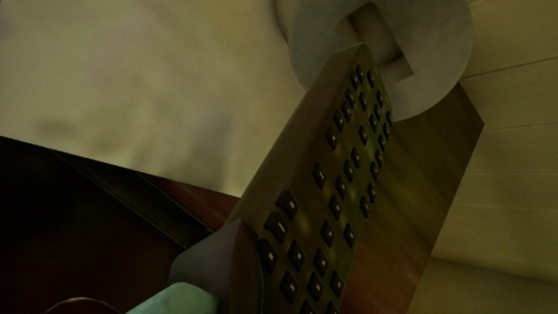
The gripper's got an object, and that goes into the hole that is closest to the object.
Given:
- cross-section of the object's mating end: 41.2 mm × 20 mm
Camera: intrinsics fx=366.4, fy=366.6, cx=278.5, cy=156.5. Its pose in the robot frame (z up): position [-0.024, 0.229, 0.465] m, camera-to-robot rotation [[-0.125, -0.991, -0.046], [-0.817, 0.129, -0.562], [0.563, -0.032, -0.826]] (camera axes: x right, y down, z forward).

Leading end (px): (364, 80)
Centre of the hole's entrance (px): (373, 50)
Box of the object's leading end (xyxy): [337, 44, 391, 111]
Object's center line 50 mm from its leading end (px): (336, 144)
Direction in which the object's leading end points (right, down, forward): [0.37, -0.63, 0.68]
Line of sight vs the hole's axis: 24°
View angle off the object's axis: 31°
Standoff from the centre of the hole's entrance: 23.3 mm
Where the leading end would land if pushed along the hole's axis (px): (369, 59)
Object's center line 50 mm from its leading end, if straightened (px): (348, 143)
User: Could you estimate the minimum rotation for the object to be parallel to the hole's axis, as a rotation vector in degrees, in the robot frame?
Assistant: [5, 3, 1]
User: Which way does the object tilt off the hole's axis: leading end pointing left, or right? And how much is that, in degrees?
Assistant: Right, 5°
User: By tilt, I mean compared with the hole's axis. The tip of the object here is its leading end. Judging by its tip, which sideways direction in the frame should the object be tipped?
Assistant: Left
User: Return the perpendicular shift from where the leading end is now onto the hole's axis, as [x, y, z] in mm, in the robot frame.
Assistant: [3.9, 0.7, 3.9]
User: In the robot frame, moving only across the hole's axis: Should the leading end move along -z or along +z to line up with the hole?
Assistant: +z
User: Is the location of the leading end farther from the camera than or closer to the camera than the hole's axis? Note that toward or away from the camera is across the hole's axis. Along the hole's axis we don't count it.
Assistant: Farther
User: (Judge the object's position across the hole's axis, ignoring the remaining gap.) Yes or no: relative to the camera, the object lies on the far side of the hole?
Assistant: Yes
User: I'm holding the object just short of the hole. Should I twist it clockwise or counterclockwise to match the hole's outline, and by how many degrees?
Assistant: Counterclockwise, 9 degrees.
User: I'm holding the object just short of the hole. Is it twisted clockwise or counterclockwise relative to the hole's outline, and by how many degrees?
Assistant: Clockwise, 9 degrees.
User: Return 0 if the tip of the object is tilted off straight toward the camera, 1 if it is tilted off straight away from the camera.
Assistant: 0
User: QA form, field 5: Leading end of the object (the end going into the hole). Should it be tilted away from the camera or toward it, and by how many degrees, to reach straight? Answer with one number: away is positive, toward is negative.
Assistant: 2°
